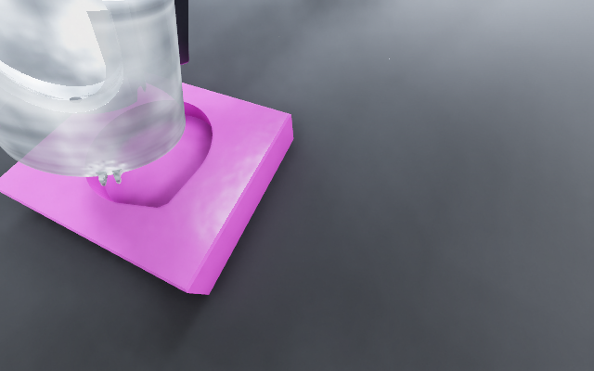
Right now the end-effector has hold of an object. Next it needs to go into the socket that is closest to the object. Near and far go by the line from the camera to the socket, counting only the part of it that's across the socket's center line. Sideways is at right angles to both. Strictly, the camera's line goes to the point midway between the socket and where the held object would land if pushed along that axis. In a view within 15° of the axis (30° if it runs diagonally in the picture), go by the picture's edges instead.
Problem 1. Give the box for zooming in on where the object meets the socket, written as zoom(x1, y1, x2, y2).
zoom(0, 0, 370, 370)
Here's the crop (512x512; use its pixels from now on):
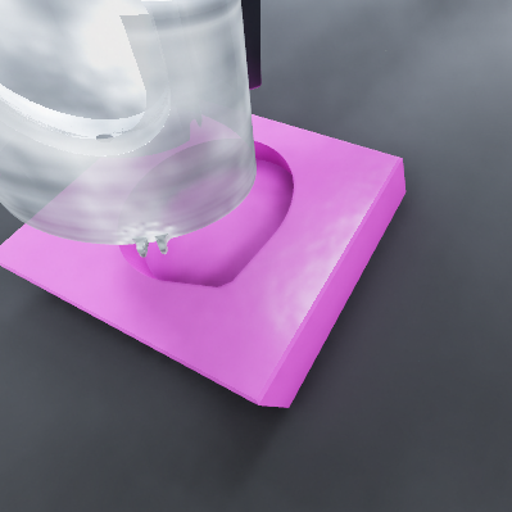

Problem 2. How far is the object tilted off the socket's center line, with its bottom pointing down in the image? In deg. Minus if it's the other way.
20

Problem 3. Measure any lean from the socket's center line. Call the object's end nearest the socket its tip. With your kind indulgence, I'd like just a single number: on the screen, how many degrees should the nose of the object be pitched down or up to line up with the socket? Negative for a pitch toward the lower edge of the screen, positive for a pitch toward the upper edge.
+20°
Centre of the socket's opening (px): (208, 205)
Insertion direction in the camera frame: [0.05, 0.46, 0.89]
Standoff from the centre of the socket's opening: 21.9 mm
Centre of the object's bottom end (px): (143, 168)

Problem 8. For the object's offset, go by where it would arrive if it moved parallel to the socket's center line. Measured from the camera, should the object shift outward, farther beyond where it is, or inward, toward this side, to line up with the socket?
Inward

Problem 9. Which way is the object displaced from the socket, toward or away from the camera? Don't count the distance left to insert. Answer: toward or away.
away
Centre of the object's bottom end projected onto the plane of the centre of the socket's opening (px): (194, 212)

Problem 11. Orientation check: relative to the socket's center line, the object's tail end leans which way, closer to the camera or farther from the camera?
Closer

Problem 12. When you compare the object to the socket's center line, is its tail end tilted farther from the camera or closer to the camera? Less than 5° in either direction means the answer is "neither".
Closer
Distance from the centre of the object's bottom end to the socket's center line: 4.9 mm
